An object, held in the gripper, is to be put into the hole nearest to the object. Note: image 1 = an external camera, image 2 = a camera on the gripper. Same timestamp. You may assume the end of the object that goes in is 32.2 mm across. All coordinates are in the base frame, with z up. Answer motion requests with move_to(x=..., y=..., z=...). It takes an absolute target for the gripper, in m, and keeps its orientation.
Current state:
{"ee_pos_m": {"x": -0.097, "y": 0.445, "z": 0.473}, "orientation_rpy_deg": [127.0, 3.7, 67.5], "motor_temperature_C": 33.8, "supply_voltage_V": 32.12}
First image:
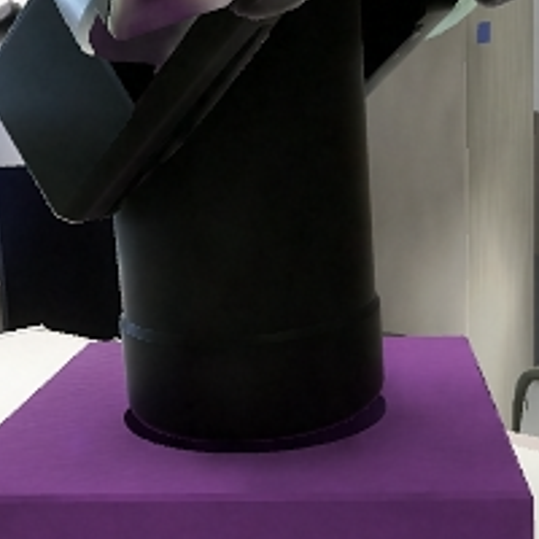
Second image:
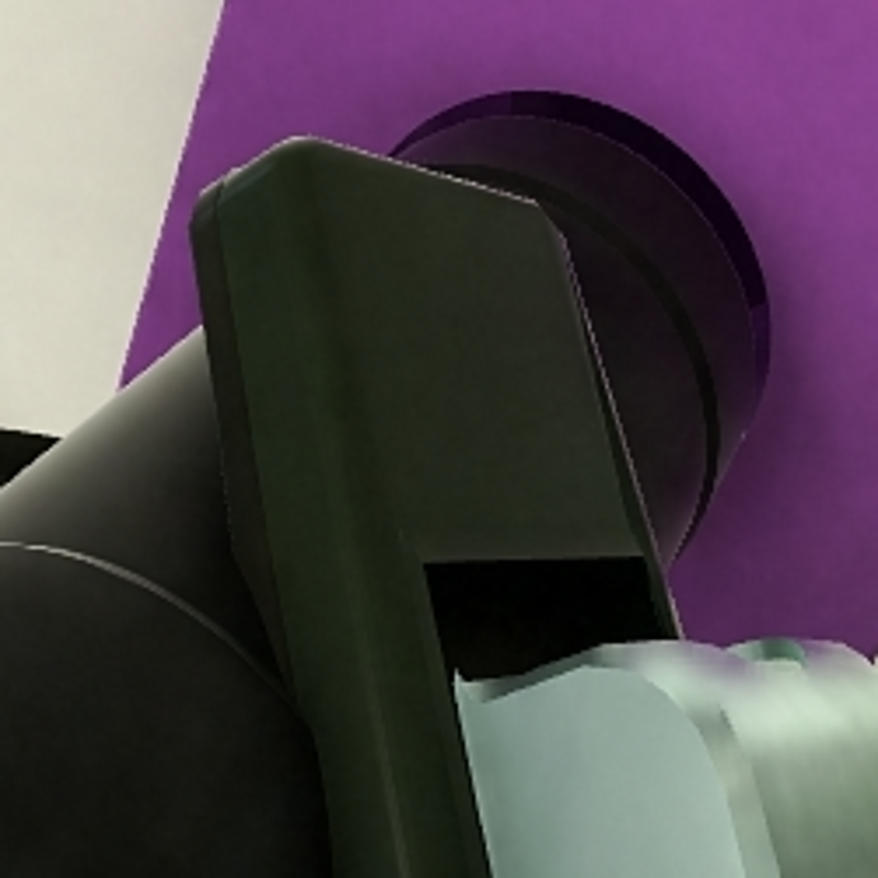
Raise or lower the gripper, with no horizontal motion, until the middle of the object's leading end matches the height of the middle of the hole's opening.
move_to(x=-0.097, y=0.445, z=0.472)

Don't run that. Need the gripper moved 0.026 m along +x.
move_to(x=-0.071, y=0.445, z=0.473)
